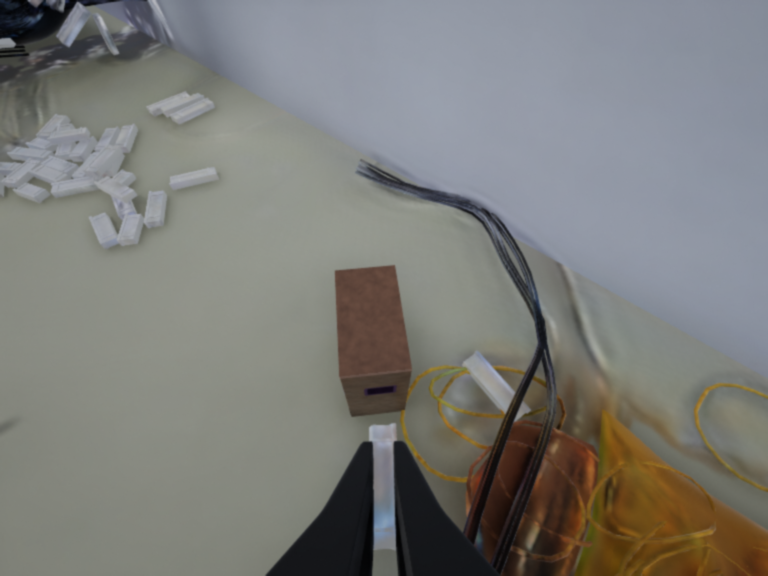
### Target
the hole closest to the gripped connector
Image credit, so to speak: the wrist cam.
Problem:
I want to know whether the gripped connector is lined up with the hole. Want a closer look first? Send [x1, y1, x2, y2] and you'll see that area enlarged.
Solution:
[300, 340, 520, 560]
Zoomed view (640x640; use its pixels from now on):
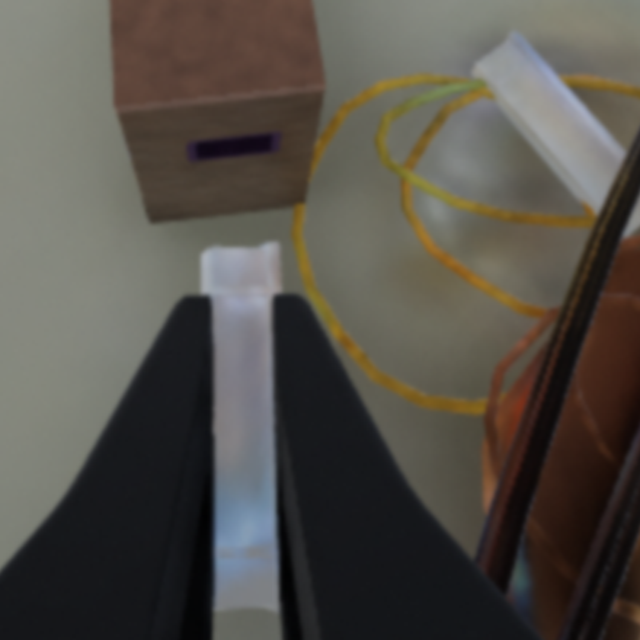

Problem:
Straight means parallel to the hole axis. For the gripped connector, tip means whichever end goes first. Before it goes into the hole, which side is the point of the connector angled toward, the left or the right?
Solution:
It's angled toward the right.

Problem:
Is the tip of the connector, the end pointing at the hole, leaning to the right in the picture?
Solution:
Yes

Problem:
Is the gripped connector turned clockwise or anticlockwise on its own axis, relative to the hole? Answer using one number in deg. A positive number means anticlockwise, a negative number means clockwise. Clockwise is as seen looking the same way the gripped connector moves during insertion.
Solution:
-16

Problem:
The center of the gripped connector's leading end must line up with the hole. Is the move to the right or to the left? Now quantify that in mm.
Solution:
right, 0.4 mm

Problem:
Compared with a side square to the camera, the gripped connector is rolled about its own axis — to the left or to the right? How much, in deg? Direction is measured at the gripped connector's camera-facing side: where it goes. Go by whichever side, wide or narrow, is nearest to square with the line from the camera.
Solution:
right, 16°

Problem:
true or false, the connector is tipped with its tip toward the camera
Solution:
true

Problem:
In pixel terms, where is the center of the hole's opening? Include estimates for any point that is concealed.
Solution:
(233, 147)

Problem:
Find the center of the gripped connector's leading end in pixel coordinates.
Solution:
(240, 244)

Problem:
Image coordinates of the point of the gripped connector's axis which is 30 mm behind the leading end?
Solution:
(245, 587)

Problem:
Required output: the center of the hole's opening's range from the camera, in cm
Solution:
12.1 cm

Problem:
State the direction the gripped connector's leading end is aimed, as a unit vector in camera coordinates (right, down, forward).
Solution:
[-0.02, -0.87, 0.50]

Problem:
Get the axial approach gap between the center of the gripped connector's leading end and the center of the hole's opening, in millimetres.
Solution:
10.5 mm

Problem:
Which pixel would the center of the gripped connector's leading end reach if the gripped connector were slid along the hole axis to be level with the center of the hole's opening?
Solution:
(230, 147)

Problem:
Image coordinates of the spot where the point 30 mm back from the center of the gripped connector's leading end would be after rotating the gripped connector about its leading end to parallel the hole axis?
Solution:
(276, 587)
